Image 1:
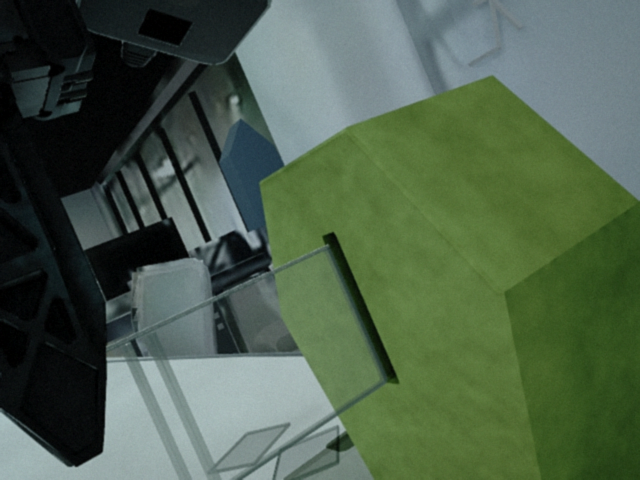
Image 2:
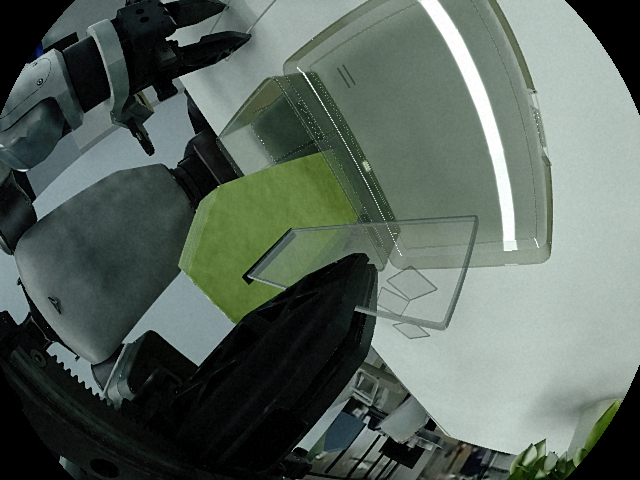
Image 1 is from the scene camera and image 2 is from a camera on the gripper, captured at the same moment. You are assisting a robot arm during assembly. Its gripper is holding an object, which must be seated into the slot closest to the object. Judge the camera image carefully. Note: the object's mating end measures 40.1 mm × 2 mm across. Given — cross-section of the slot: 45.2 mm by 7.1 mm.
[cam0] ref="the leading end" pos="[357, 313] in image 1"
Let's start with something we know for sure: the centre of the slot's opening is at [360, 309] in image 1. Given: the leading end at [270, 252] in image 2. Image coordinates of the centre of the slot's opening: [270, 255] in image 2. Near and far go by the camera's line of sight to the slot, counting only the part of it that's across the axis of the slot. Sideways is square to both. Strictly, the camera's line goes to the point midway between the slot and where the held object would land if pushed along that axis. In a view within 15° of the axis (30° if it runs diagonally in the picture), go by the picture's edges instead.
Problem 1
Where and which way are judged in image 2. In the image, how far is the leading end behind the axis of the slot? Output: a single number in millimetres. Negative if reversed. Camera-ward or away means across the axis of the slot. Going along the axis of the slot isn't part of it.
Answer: -1.8

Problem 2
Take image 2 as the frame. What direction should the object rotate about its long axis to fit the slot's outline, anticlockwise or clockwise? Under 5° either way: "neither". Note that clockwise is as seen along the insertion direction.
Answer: neither

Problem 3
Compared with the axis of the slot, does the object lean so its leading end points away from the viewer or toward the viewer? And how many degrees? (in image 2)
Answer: 1° away

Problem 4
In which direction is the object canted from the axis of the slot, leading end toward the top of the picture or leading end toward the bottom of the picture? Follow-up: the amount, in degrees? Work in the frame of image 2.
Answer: 0°

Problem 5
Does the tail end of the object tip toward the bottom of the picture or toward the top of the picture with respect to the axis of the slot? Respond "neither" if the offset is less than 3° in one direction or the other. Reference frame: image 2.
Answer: neither
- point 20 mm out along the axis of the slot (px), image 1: [302, 342]
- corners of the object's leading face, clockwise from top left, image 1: [325, 245], [328, 244], [389, 381], [385, 381]
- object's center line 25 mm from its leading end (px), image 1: [281, 355]
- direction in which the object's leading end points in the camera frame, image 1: [0.78, -0.35, 0.52]
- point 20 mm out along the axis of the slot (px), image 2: [288, 256]
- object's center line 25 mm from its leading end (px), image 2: [292, 253]
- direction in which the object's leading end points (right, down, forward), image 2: [-0.63, 0.01, 0.78]
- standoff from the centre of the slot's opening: 3.0 mm
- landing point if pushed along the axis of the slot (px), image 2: [268, 252]
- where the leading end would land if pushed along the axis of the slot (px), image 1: [365, 308]

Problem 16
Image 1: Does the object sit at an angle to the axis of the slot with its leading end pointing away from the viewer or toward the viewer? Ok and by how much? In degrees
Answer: 1° away
